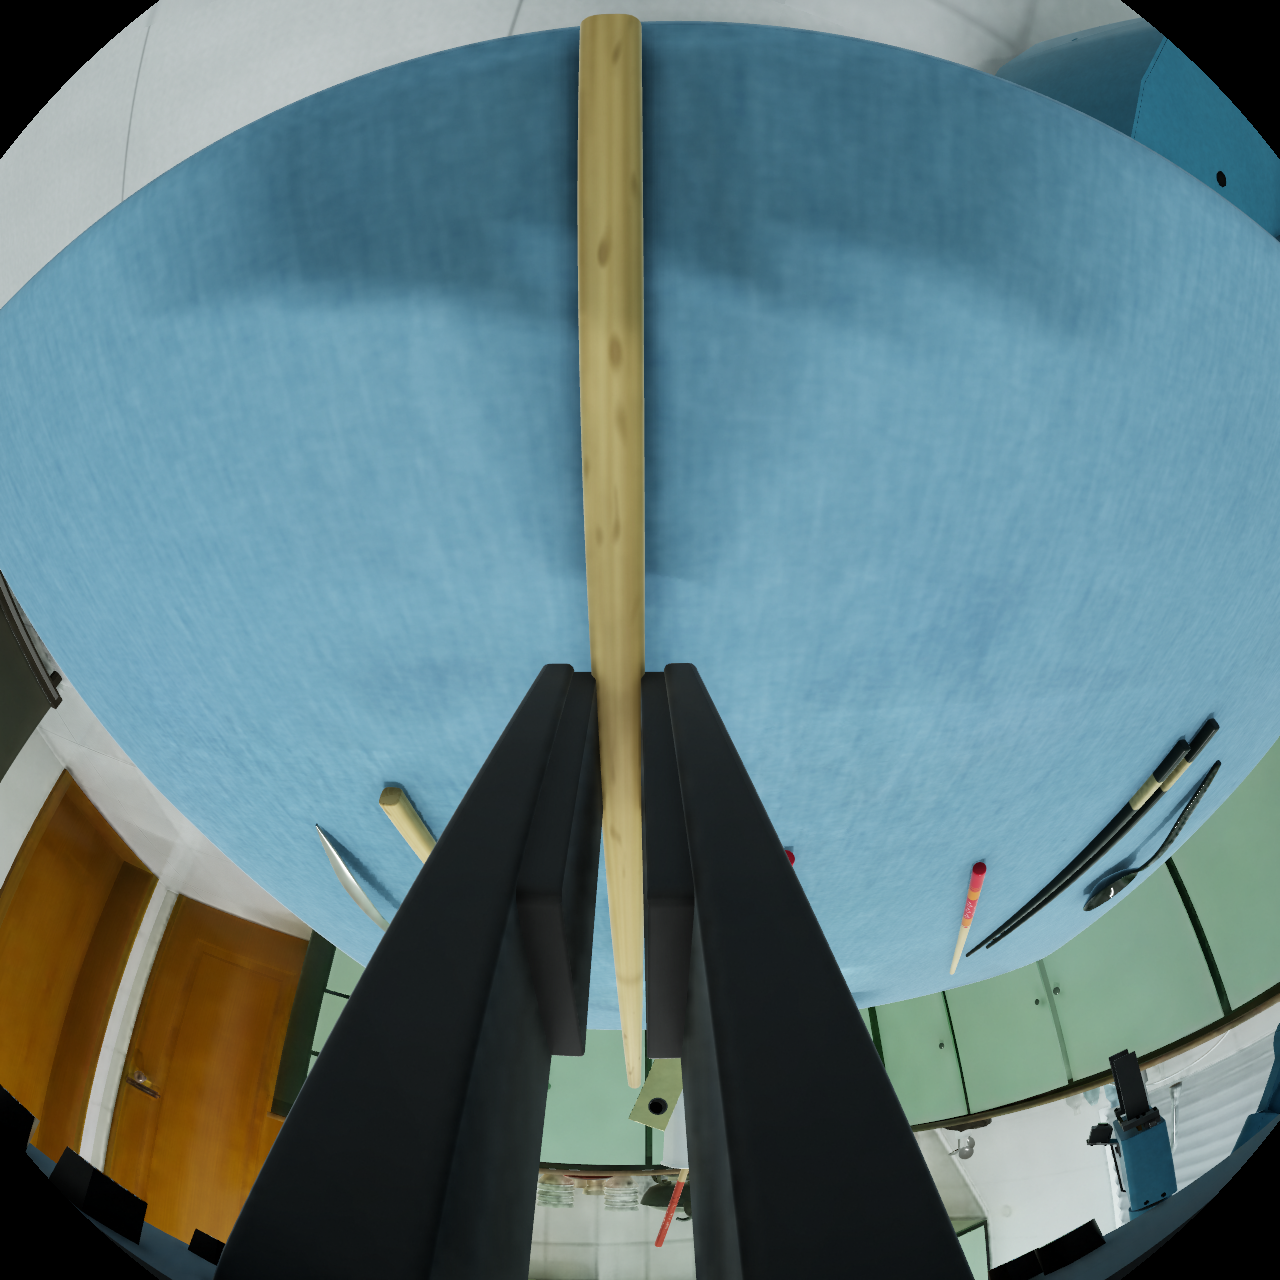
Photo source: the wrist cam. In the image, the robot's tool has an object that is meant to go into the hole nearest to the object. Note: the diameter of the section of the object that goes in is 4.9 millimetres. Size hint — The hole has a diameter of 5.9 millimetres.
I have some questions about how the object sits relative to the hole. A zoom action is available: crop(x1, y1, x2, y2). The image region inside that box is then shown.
crop(590, 1040, 690, 1140)
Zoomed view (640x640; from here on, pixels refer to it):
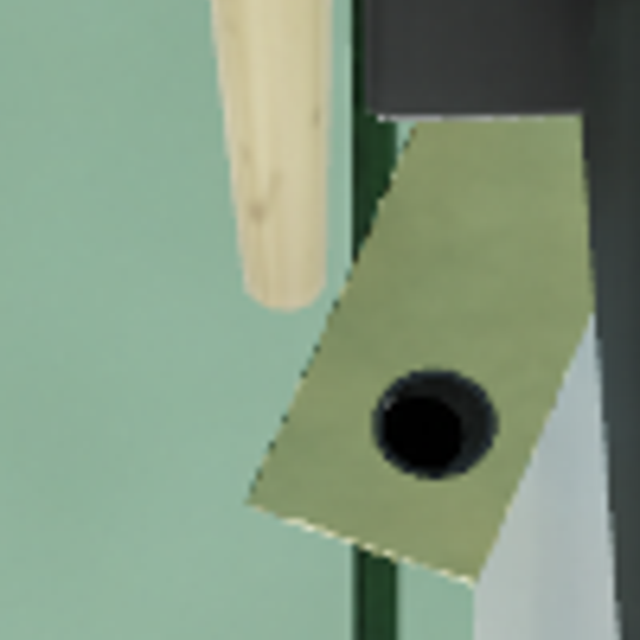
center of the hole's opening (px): (434, 424)
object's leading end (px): (285, 279)
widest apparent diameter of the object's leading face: 84 px
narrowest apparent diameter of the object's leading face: 70 px
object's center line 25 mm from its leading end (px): (276, 104)
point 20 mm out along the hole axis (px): (445, 415)
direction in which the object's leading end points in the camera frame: [0.01, 0.91, 0.42]
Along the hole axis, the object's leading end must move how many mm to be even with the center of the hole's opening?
Can't tell exactly from nearly end-on: roughly 22 to 45 mm. A side view would help.
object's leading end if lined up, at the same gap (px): (453, 409)
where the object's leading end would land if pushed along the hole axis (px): (290, 312)
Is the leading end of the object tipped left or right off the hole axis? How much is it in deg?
0°
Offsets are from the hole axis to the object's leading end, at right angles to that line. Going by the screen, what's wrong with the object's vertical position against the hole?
It's high
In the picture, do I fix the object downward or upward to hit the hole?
Fix it downward in the picture.
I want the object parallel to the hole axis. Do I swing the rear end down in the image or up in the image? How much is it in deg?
down, 16°
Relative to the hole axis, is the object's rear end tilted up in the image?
yes
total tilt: 16°
